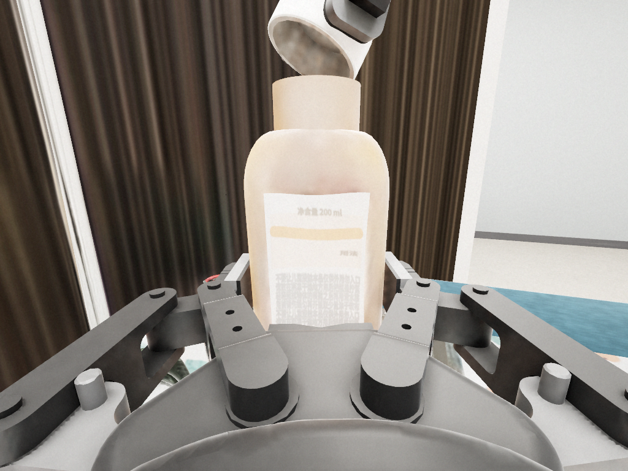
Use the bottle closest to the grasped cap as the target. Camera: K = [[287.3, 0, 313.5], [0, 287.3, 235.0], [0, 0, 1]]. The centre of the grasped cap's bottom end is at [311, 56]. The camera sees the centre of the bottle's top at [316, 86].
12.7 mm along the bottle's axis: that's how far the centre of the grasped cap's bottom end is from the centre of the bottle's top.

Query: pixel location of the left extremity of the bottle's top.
[272, 86]
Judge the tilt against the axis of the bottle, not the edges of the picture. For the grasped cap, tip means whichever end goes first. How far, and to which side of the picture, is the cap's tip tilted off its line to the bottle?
26.9° to the left
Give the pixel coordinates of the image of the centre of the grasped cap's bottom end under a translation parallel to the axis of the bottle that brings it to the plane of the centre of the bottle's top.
[311, 89]
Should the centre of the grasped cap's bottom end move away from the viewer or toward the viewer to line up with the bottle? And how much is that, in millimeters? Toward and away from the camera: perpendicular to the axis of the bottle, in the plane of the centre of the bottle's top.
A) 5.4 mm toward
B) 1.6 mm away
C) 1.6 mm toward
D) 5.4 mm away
A
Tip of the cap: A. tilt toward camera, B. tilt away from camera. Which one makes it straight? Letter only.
B
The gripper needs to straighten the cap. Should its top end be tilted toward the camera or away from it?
toward
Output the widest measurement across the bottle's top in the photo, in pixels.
88
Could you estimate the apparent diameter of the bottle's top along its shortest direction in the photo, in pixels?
20
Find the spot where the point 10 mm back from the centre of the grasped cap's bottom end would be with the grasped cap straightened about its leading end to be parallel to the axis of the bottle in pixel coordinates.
[311, 29]
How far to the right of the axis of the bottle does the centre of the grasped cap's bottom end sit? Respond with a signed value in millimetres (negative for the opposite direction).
-2.0
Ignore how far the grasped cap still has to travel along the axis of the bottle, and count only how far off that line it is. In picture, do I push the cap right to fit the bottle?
Yes
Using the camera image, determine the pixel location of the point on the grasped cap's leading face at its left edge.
[268, 34]
